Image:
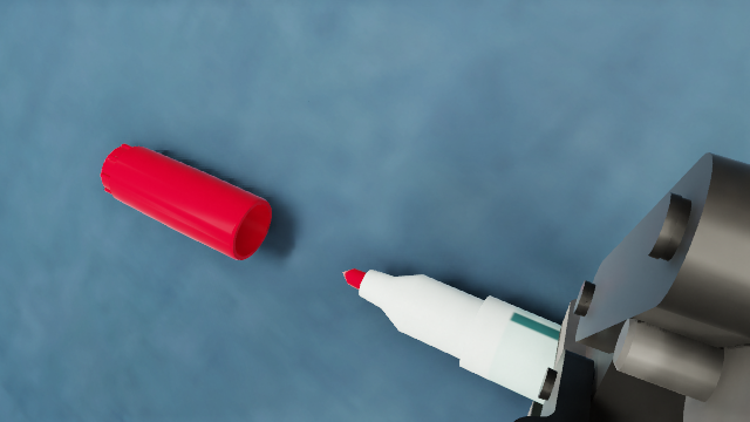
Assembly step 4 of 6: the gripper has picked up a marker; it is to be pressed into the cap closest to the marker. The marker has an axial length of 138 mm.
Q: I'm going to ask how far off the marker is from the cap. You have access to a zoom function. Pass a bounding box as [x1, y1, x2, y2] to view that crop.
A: [170, 82, 510, 422]
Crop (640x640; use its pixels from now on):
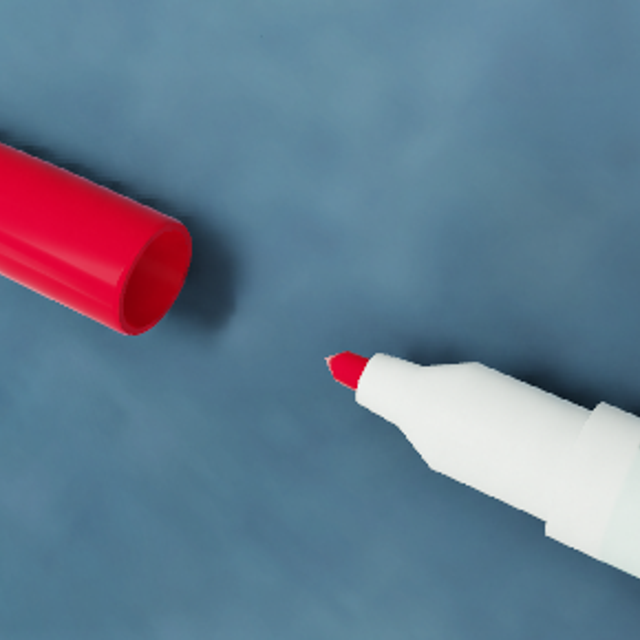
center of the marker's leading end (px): (325,358)
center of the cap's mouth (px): (156,279)
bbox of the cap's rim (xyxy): [123, 230, 187, 328]
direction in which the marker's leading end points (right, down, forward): [-0.87, -0.35, 0.34]
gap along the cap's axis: 27.3 mm
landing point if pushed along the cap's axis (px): (150,275)
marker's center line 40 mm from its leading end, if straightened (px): (617,495)
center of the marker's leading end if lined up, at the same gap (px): (329,361)
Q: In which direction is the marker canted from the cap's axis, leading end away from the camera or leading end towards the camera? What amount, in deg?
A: away, 1°
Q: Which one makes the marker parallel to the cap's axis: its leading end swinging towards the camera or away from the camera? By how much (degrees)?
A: towards, 1°
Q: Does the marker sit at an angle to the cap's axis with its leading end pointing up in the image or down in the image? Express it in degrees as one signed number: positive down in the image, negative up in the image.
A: 1
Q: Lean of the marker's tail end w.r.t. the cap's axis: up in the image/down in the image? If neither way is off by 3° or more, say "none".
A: none
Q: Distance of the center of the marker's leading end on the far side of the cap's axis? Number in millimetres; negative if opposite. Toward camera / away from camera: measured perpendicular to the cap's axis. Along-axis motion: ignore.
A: -2.0
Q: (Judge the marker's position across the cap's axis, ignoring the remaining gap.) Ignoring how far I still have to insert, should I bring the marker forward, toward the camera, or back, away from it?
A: I should bring it back.
